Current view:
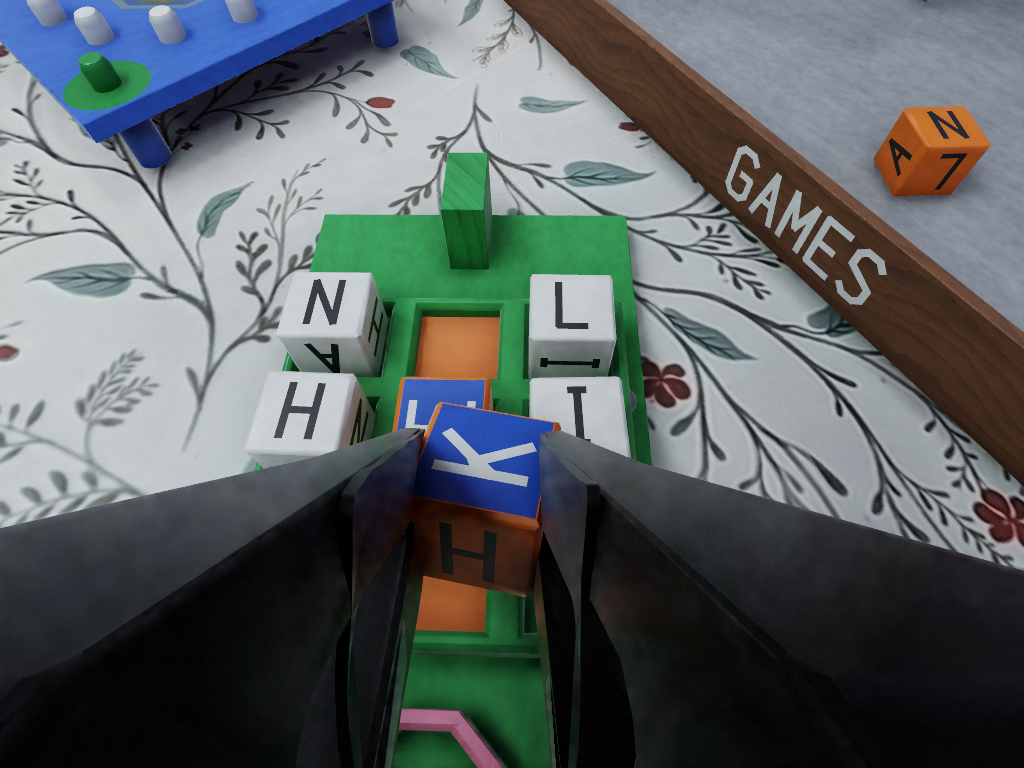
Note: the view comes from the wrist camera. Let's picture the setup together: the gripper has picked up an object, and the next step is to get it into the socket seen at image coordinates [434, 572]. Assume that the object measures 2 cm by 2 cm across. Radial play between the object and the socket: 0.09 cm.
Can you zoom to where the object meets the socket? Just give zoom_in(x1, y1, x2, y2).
zoom_in(240, 328, 680, 768)
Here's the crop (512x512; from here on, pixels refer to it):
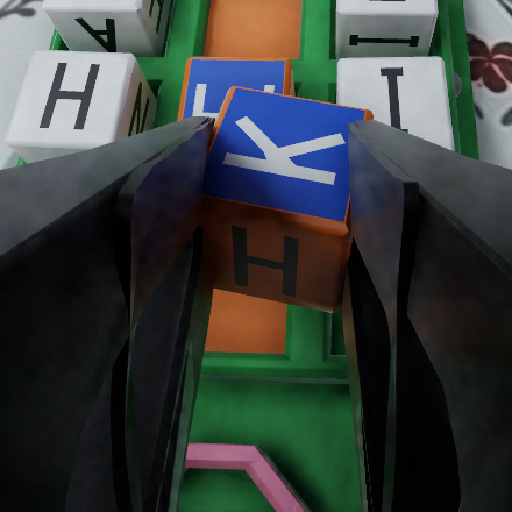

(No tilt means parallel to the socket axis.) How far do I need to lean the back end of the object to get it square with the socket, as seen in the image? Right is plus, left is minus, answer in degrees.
-4°

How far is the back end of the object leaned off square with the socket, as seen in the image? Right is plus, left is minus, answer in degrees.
4°

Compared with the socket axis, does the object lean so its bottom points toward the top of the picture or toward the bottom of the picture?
Down

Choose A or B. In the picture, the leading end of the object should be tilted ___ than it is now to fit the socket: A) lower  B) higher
B

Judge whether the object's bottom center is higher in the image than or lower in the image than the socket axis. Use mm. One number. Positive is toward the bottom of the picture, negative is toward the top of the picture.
-0.8

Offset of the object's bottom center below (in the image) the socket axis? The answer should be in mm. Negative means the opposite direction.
-0.8

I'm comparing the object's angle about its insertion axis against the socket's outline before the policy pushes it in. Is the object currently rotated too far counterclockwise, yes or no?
No.

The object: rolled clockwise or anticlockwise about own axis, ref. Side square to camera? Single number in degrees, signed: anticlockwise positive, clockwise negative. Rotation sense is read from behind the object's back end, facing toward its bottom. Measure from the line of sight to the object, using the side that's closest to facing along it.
-12

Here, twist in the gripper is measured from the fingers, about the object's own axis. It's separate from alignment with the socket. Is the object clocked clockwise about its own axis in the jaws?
Yes

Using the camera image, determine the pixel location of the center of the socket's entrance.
[226, 284]

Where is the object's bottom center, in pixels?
[282, 238]

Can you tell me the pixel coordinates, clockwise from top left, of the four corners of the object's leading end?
[234, 171], [361, 195], [339, 318], [192, 287]

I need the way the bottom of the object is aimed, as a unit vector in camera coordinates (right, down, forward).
[-0.05, 0.73, 0.68]

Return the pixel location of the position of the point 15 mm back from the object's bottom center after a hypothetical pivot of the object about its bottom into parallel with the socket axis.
[274, 204]

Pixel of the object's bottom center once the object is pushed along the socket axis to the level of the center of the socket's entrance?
[292, 279]
